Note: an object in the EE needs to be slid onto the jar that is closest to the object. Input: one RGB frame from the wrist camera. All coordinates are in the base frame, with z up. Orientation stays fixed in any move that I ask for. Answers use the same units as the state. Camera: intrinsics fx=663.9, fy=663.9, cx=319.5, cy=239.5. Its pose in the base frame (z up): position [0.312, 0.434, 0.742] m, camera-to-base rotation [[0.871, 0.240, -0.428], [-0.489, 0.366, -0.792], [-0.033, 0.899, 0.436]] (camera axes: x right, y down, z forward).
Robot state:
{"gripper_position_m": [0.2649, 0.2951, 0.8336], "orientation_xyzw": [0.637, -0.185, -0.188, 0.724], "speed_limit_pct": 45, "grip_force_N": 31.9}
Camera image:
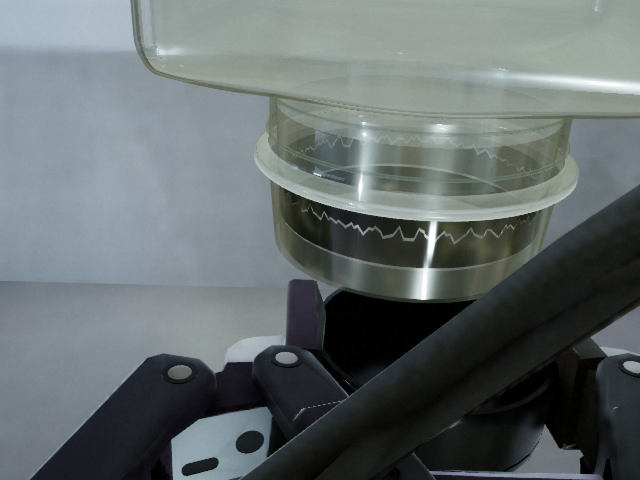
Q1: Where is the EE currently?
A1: [0.2649, 0.2951, 0.8336]
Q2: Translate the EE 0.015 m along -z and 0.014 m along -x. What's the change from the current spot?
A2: [-0.0140, 0.0000, -0.0150]
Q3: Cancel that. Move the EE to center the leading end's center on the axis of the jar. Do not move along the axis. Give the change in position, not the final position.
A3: [-0.0033, 0.0156, 0.0000]
